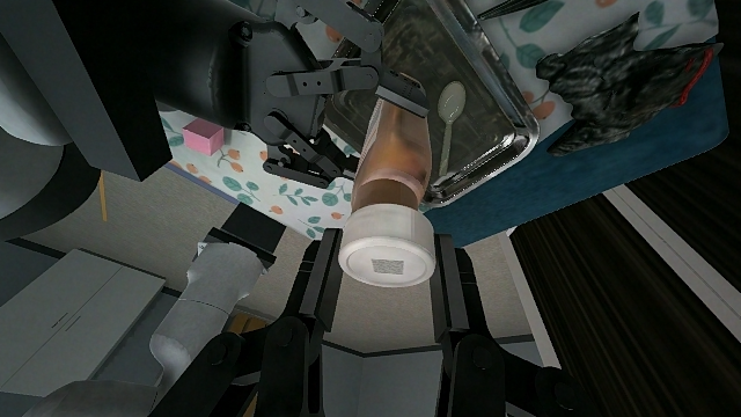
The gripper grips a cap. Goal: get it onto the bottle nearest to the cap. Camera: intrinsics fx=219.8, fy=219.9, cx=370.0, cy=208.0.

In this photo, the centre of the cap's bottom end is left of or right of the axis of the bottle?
right

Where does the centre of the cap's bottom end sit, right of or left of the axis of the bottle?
right

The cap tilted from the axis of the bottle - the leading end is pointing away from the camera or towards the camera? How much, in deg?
towards, 2.0°

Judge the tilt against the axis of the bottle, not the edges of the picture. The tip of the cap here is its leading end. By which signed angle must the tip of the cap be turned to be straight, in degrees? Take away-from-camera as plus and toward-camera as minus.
+2.0°

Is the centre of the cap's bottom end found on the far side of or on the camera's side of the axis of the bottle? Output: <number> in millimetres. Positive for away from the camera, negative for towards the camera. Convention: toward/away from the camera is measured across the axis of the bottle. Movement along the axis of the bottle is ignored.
-8
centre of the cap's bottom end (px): [388, 233]
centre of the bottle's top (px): [383, 227]
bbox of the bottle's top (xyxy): [349, 202, 418, 247]
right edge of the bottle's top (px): [419, 231]
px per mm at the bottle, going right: 1.9
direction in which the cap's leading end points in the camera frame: [0.11, -0.74, 0.67]
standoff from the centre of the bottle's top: 9 mm
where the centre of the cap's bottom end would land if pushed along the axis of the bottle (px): [389, 218]
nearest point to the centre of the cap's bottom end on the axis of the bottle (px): [382, 242]
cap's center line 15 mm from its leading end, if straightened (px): [386, 261]
